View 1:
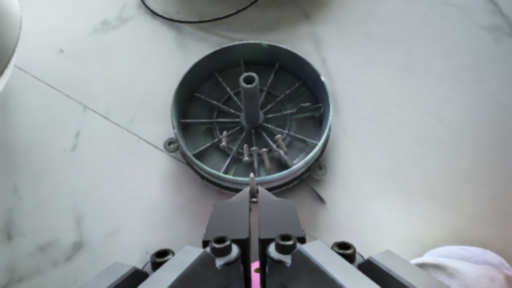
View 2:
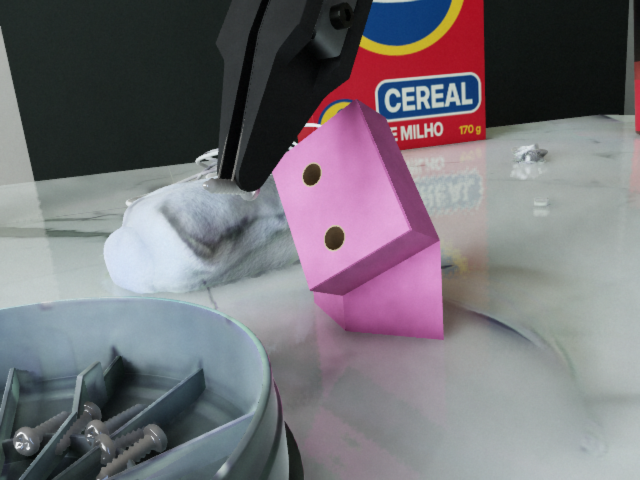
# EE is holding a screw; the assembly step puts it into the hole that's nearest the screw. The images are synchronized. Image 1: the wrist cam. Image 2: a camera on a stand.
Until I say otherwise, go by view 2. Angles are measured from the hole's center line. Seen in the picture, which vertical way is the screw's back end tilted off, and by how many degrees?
Down, 11°

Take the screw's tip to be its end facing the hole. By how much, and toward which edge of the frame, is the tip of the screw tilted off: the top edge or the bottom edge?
11° toward the top edge

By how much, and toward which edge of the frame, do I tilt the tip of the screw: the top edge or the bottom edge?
11° toward the bottom edge

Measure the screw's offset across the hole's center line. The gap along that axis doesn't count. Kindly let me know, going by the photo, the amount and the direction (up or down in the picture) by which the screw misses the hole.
Up, 6.1 mm
